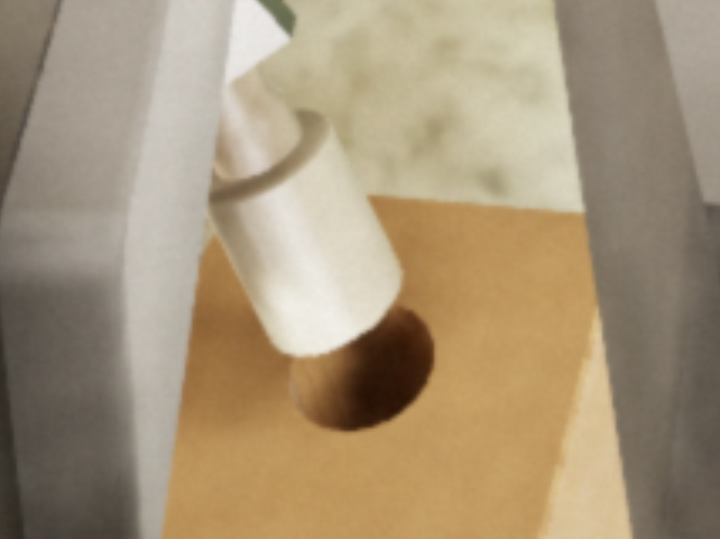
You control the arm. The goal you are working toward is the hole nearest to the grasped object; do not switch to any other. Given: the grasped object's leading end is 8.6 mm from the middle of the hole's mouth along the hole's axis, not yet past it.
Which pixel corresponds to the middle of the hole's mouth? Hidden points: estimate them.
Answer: (361, 364)

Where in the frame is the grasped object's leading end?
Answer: (337, 304)

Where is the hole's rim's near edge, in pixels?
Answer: (382, 424)

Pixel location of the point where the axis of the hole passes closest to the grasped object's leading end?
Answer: (339, 300)

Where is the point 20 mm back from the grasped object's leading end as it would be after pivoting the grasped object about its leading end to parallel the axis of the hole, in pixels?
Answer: (281, 145)

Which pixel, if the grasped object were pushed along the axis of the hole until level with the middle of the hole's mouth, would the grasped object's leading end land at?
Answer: (360, 368)

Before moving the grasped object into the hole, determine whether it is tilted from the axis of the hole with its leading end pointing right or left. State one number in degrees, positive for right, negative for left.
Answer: 7

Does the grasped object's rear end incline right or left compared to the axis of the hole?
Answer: left

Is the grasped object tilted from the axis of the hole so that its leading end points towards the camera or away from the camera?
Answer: towards

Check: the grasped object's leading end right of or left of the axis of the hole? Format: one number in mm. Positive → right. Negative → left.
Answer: -0.3

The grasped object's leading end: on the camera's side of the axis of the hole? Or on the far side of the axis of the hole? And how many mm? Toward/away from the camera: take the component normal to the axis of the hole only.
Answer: camera's side, 0.5 mm

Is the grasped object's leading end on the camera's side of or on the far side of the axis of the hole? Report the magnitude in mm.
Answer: camera's side, 0.5 mm
